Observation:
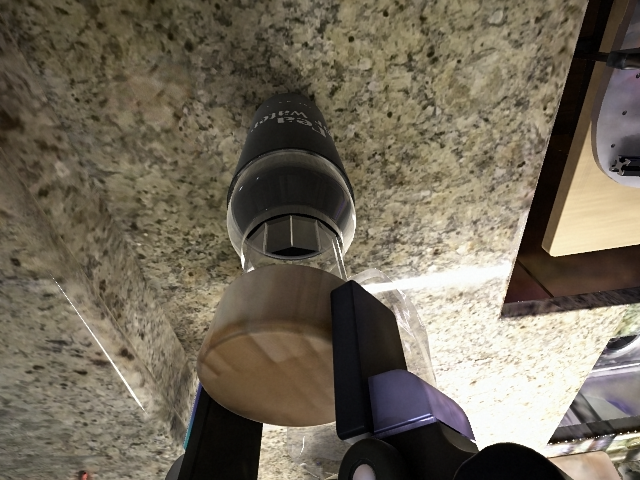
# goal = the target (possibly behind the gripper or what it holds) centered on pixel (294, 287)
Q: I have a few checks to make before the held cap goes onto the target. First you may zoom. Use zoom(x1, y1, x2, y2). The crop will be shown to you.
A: zoom(120, 100, 410, 390)
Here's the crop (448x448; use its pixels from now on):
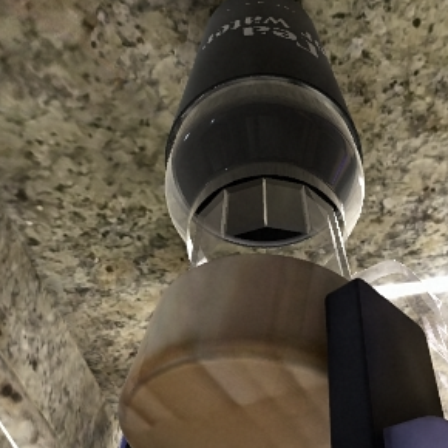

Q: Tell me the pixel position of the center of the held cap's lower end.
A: (270, 340)

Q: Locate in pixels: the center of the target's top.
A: (269, 289)

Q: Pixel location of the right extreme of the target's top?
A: (352, 285)

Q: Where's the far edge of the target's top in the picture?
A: (271, 347)

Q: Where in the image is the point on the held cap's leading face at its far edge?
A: (272, 408)

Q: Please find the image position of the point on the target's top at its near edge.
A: (267, 220)

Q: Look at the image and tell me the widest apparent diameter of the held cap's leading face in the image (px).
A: 233 px

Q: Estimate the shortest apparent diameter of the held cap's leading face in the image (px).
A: 155 px

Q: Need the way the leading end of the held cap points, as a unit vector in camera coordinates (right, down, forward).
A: [0.06, -0.58, 0.81]

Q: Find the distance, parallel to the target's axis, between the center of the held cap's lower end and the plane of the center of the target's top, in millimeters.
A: 23.1 mm

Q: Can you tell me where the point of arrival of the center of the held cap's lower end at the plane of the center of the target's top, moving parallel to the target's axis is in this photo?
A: (267, 271)

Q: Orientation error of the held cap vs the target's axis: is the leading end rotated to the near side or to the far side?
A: near side

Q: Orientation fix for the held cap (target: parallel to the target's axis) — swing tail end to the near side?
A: yes

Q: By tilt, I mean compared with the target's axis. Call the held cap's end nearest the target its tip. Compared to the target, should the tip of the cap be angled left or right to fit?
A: Left.

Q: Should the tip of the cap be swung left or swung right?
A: It should be swung left.

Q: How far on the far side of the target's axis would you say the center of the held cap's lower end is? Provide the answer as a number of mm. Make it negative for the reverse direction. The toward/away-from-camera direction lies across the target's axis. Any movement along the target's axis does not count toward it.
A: -6.2

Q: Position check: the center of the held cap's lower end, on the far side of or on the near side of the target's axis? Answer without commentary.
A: near side

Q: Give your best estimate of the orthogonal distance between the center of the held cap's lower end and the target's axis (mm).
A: 6.2 mm
